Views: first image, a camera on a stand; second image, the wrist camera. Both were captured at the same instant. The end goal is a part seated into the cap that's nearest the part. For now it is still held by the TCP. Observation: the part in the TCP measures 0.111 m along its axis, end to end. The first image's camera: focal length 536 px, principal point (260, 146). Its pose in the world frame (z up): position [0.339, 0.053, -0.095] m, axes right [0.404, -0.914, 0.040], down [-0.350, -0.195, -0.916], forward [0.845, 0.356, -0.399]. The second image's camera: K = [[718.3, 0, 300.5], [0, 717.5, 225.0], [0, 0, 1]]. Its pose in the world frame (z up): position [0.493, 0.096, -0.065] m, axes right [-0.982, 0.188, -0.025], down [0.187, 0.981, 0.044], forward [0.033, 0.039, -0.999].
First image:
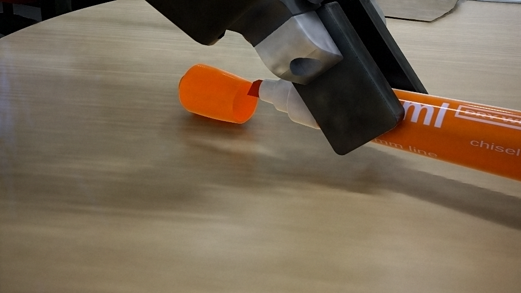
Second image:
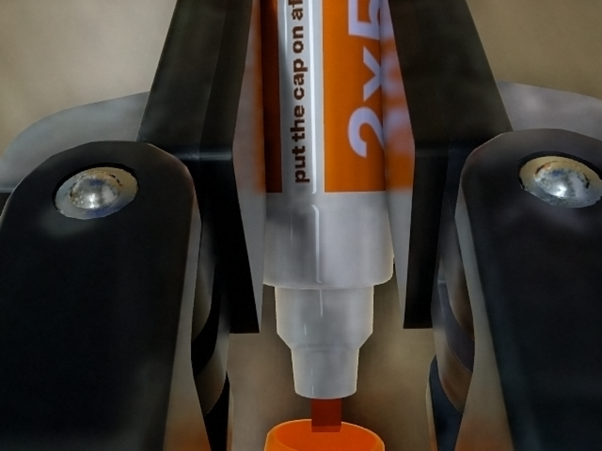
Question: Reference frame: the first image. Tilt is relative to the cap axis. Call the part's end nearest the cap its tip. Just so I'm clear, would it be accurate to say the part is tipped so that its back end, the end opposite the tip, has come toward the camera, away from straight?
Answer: No

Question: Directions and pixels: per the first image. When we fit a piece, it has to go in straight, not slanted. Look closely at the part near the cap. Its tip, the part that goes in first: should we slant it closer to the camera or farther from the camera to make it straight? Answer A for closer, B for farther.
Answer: B

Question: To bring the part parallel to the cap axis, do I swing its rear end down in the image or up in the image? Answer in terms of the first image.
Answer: down

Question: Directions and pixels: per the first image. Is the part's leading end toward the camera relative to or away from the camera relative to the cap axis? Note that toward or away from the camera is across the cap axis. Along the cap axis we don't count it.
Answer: toward

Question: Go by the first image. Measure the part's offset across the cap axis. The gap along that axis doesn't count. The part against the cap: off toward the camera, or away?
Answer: toward the camera

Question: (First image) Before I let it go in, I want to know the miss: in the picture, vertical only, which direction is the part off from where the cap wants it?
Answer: Up

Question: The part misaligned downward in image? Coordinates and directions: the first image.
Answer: No
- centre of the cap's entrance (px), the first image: (244, 102)
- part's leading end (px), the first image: (249, 89)
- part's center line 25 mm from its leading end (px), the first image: (314, 103)
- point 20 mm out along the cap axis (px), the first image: (292, 117)
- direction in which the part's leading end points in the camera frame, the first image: [-0.83, -0.24, 0.50]
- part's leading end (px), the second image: (326, 436)
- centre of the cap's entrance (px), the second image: (325, 437)
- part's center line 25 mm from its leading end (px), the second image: (323, 228)
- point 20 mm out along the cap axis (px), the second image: (337, 281)
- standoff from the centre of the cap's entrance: 2 mm
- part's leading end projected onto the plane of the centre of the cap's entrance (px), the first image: (245, 88)

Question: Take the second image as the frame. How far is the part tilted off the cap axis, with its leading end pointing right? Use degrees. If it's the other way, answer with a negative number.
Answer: 5

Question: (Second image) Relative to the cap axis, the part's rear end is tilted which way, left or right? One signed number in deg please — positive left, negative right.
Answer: 5
